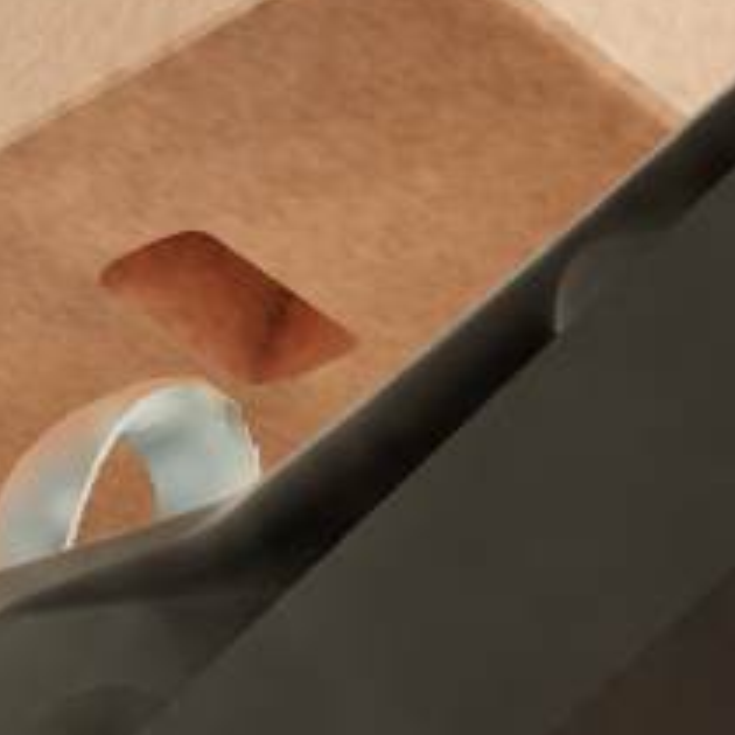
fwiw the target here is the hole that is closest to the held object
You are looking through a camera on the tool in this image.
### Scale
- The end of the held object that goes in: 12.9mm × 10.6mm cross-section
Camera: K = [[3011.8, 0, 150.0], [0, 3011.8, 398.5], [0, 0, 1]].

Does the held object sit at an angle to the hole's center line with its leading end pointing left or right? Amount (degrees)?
3° right

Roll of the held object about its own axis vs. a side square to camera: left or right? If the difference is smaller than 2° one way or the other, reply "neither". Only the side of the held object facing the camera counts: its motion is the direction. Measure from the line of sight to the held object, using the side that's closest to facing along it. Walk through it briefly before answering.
Across its leading end, its midline runs from (133, 371) to (224, 438)
Square to the camera, that would run from (124, 381) to (234, 430)
So it's rolled about 24° right
=> Right

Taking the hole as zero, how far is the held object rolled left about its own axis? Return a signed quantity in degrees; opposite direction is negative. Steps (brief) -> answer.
Across its leading end, its midline runs from (133, 371) to (224, 438)
Matched to the hole, that would run from (134, 371) to (223, 439)
So it's rolled about 1° left
=> 1

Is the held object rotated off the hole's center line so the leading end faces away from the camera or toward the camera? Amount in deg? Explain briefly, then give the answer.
If it were straight, the held object would be seen about 63° from end-on
It's seen about 60° from end-on
Its tail end leans 63 - 60 = 3° toward the camera, so its leading end points away from the camera
=> 3° away

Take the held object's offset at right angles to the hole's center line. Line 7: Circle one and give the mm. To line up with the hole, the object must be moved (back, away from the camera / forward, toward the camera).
Back, away from the camera, 3.5 mm

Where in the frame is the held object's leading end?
(179, 405)

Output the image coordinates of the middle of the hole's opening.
(226, 310)

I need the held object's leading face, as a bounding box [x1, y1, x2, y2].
[103, 358, 258, 450]

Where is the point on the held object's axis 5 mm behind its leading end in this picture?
(150, 470)

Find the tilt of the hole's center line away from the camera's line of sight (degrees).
61

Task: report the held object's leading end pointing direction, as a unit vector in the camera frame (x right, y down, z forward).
[0.36, -0.79, 0.50]

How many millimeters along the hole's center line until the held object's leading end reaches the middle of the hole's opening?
9.3 mm

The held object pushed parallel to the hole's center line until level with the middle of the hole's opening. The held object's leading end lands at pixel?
(227, 281)

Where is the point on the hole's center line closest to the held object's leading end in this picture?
(179, 432)
